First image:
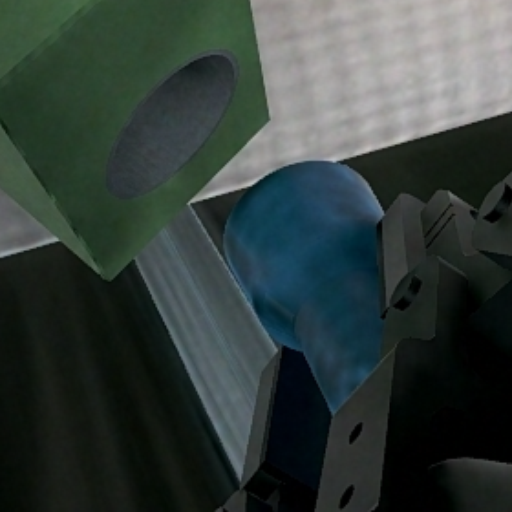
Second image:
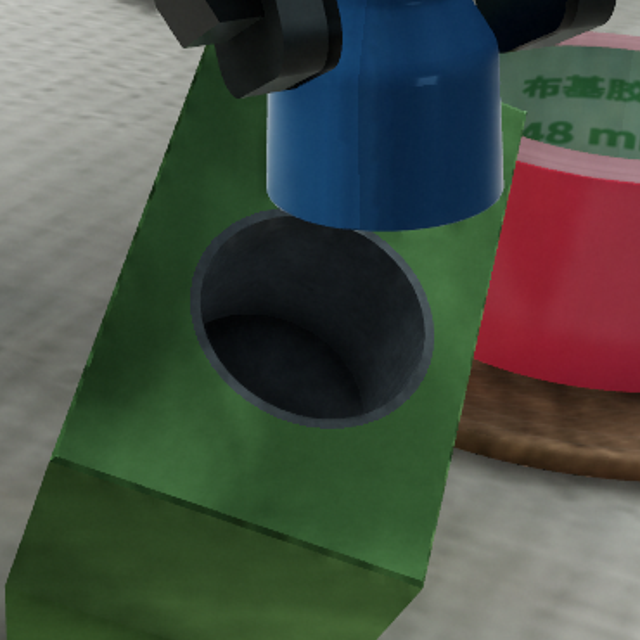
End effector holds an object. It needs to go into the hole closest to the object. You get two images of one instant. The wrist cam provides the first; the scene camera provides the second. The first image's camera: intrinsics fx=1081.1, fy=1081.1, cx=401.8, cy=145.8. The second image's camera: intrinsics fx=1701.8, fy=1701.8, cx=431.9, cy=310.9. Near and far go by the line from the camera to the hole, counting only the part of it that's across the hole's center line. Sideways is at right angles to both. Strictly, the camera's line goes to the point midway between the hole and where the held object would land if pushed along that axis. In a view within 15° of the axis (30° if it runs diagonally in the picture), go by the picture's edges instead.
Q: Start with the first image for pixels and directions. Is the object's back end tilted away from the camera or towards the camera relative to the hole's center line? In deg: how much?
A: 36 deg towards
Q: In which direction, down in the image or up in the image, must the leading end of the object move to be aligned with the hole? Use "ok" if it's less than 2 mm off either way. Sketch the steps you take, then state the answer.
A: Leading end at (300, 226), hole at (175, 125)
Gap along the axis ≈ 31.7 mm
Pushed straight in, it lands at (174, 125)
Its miss has a component of 0.7 px down in the image
Scale that way ≈ 5.33 px/mm
Offset = 0.7 / 5.33 = 0.1 mm
Answer: ok
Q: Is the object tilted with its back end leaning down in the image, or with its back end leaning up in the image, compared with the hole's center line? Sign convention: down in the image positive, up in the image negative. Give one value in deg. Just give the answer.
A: 14
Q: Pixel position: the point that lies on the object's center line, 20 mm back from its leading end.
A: (338, 295)
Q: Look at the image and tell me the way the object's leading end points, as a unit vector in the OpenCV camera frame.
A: [-0.38, -0.52, 0.76]
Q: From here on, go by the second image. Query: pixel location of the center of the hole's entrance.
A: (314, 314)
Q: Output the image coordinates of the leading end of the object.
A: (385, 187)
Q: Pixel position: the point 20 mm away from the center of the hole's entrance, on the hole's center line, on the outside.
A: (358, 237)
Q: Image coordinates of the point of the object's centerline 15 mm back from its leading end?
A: (384, 69)
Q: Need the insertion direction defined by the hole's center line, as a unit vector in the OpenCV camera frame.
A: [-0.33, 0.49, 0.81]
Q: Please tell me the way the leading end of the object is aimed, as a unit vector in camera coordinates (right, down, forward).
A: [0.00, 0.91, 0.42]
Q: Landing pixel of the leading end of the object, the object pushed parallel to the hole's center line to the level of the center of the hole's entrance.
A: (314, 314)
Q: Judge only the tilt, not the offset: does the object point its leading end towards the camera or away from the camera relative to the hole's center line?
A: Towards
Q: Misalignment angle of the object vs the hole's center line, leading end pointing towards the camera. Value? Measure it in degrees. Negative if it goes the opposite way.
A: 27
